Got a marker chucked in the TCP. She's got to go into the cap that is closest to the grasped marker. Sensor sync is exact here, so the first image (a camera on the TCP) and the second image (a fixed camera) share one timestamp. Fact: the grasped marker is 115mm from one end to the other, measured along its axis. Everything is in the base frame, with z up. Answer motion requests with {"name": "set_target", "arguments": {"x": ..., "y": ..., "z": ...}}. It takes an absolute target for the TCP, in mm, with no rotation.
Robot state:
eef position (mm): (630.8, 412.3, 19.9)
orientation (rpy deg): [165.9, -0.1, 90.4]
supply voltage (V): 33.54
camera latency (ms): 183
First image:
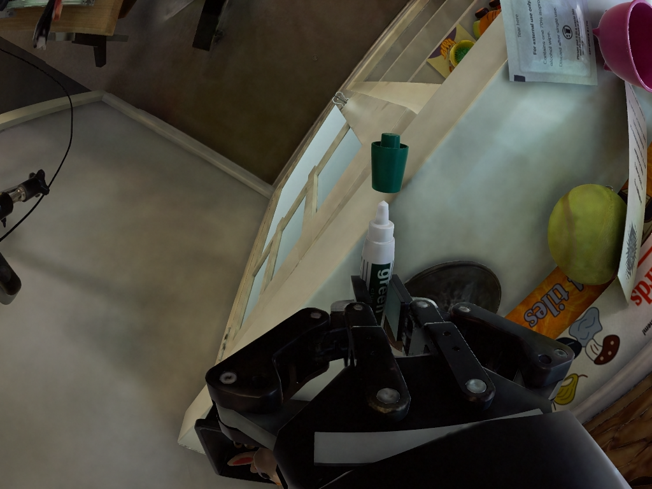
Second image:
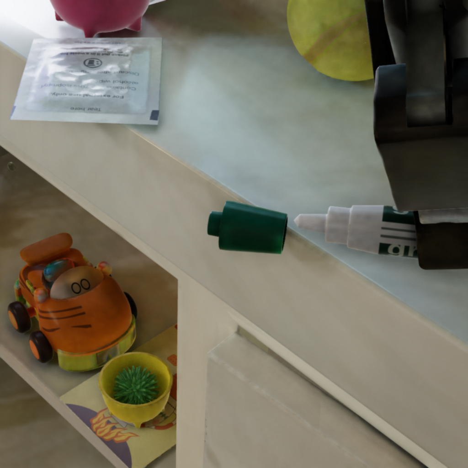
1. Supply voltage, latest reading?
33.54 V
